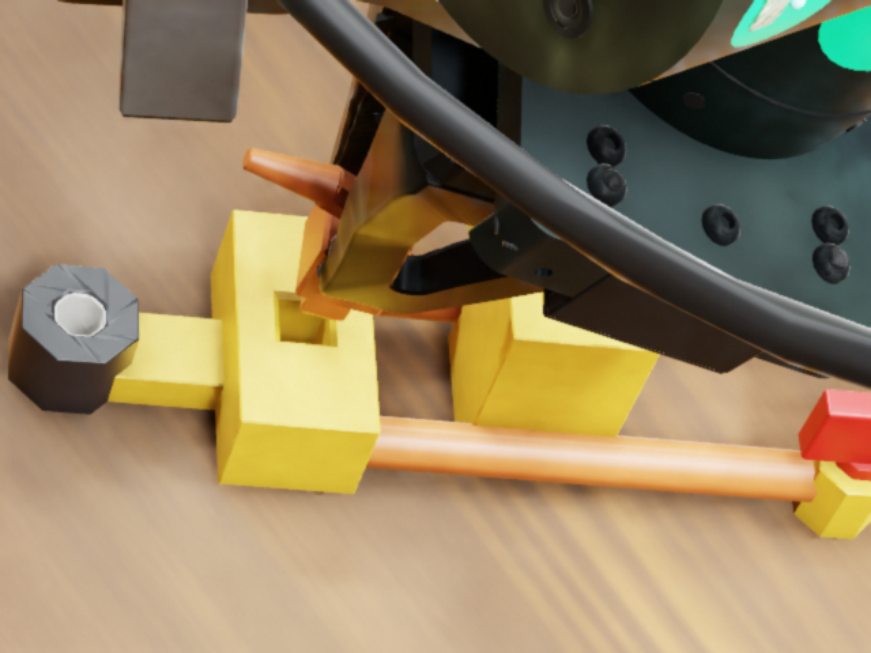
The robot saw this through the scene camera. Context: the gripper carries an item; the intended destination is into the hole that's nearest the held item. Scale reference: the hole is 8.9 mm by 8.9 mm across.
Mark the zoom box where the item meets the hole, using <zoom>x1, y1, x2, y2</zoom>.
<zoom>240, 240, 380, 380</zoom>
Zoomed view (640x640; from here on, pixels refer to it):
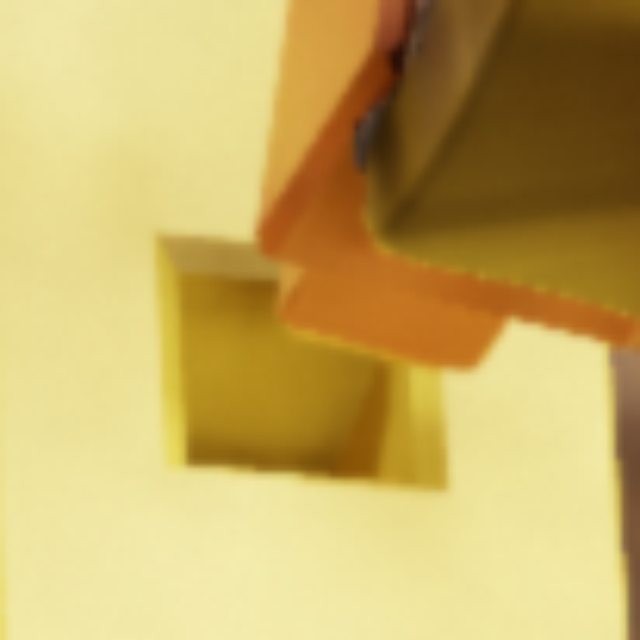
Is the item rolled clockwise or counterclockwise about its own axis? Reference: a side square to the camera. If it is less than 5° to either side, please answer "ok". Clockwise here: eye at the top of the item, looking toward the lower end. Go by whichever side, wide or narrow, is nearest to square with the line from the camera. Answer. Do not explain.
Counterclockwise
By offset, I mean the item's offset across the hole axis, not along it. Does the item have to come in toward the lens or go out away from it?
in
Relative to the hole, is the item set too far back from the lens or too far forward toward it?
Too far back from the lens, 1.3 mm.
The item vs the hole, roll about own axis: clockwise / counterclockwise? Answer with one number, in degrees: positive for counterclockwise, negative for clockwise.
-7.8
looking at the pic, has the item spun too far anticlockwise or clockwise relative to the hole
clockwise
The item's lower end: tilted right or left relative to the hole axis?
Left
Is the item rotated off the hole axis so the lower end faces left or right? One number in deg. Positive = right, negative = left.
-6.0
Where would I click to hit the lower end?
[368, 288]
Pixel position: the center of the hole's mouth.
[301, 363]
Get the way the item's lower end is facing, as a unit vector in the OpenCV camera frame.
[-0.31, 0.43, 0.85]
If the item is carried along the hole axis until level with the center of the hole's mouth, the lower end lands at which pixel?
[344, 350]
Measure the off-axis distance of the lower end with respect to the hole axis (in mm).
1.9
